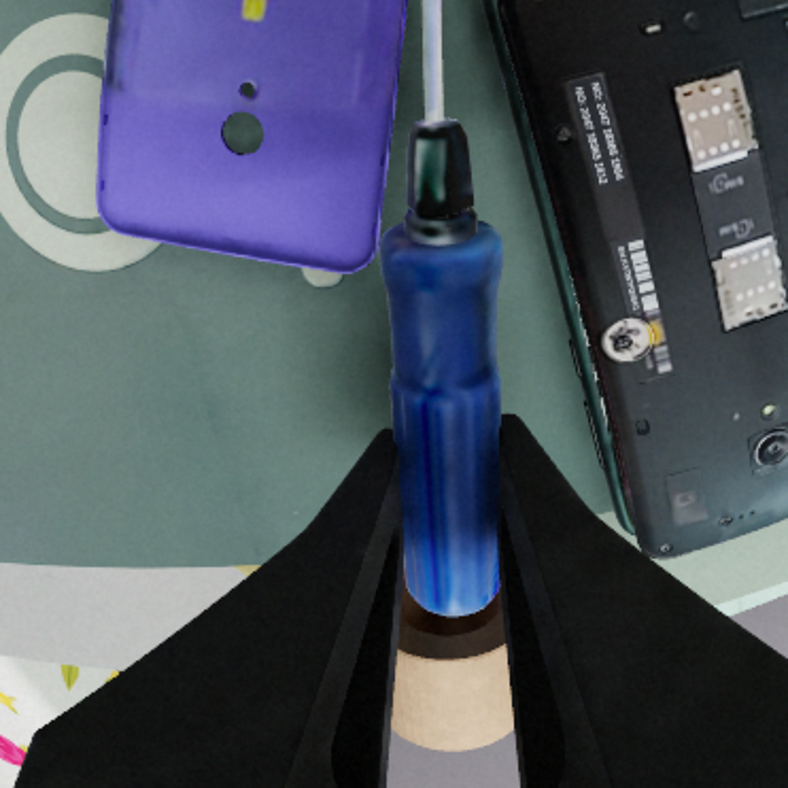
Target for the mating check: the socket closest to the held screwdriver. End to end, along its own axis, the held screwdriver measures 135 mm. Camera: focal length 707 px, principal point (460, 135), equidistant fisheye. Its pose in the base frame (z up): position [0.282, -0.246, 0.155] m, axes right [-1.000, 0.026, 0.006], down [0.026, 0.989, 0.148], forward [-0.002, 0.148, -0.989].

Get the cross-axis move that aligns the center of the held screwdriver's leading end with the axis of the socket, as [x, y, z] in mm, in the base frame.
[1.5, 0.0, -9.2]
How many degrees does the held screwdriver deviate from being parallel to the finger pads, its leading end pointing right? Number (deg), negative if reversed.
1
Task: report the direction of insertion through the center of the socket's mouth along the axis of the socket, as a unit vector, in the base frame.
[0.00, 1.00, 0.00]
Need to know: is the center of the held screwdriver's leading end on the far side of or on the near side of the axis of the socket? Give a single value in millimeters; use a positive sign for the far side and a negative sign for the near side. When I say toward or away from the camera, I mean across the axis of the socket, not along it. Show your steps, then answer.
Leading end at (453, 590), socket at (448, 598)
Gap along the axis ≈ 11.5 mm
Pushed straight in, it lands at (455, 631)
Its miss has a component of 33.2 px to the near side
Scale that way ≈ 3.6 px/mm
Offset = 33.2 / 3.6 = 9.2 mm
Answer: -9.2
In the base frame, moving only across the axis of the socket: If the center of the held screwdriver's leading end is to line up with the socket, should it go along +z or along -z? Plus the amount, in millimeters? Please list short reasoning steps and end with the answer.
Move right ≈ -1.1 mm, along [-1.00, 0.00, -0.04]
Move to the far side ≈ 9.2 mm, along [0.04, 0.00, -1.00]
z: -1.1 × -0.04 + 9.2 × -1.0 = -9.2 mm
Answer: -z, 9.2 mm
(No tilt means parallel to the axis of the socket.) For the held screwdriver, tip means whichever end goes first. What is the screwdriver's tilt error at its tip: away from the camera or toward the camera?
The tip is off by 5° away from the camera.
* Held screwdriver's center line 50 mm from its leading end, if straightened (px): (443, 345)
